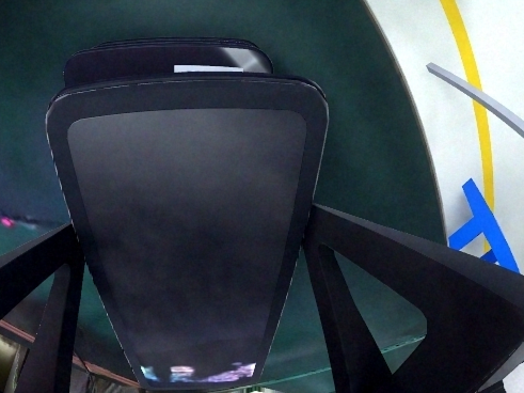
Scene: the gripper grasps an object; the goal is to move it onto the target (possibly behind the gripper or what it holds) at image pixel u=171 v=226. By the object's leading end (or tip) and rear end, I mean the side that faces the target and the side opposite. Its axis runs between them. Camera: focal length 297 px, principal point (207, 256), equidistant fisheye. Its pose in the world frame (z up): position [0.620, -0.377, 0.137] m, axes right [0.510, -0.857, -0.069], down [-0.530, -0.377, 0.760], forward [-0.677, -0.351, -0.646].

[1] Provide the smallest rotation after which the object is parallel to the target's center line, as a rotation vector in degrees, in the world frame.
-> [-3, -10, 0]
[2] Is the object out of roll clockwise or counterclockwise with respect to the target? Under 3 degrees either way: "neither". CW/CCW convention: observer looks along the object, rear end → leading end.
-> neither
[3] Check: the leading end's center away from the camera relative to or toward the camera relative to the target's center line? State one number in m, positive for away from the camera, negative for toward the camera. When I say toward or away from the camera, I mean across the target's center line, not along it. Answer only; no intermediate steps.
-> 0.0002
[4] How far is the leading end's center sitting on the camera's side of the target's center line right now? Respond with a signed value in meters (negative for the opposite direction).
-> -0.0002
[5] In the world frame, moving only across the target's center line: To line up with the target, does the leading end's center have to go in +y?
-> Yes
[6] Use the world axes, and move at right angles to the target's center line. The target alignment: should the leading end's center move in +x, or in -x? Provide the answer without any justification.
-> -x
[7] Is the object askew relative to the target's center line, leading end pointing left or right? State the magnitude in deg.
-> 6 degrees left
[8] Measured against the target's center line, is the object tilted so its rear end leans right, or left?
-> Right
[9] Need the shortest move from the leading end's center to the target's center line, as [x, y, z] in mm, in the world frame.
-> [-5.4, 14.3, 0.0]
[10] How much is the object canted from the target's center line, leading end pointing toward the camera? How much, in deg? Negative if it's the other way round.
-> -8
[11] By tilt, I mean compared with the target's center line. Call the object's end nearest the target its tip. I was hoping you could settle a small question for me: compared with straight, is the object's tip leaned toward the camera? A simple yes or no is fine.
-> No
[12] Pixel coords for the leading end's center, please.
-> (194, 296)
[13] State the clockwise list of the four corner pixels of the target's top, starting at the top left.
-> (57, 54), (278, 49), (233, 316), (127, 307)
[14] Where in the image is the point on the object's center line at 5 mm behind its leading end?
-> (194, 306)
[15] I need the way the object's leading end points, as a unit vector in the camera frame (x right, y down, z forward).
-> [-0.06, -0.68, 0.73]
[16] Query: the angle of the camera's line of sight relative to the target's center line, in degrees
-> 45
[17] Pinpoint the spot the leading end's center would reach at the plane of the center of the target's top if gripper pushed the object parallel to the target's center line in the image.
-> (201, 231)
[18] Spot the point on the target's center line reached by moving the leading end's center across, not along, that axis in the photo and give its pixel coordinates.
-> (157, 290)
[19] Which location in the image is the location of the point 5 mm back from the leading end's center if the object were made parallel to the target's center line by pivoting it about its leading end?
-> (193, 306)
